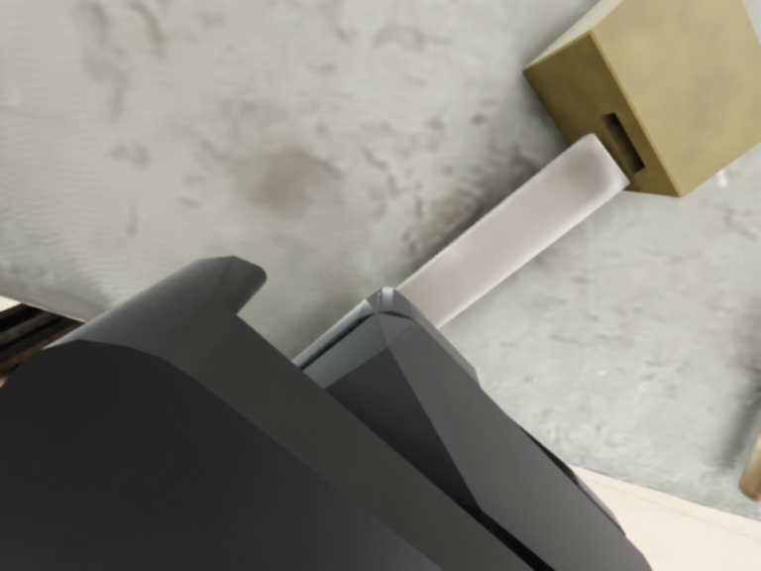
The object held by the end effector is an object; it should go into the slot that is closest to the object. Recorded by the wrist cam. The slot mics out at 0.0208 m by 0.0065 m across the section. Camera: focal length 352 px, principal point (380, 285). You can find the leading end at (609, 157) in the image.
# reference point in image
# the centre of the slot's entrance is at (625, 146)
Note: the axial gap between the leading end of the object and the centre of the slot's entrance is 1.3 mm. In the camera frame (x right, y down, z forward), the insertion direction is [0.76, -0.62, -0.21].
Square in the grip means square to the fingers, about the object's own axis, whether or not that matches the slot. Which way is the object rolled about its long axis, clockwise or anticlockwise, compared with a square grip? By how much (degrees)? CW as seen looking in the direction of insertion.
8.1° anticlockwise
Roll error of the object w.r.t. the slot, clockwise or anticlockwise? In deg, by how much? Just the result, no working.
8.2° anticlockwise
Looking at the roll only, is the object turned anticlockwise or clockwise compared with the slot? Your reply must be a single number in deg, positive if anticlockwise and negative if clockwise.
8.2
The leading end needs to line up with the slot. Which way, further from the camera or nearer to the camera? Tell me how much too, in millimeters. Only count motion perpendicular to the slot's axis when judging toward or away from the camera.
8.0 mm nearer
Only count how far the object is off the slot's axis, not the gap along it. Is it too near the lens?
No
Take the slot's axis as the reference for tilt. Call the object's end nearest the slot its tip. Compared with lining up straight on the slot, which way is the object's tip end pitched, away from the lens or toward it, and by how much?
Toward the lens, 4.4°
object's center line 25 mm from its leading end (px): (536, 214)
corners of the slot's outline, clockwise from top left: (599, 115), (614, 112), (651, 176), (634, 175)
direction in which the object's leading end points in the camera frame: [0.73, -0.62, -0.28]
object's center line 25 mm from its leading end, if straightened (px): (537, 213)
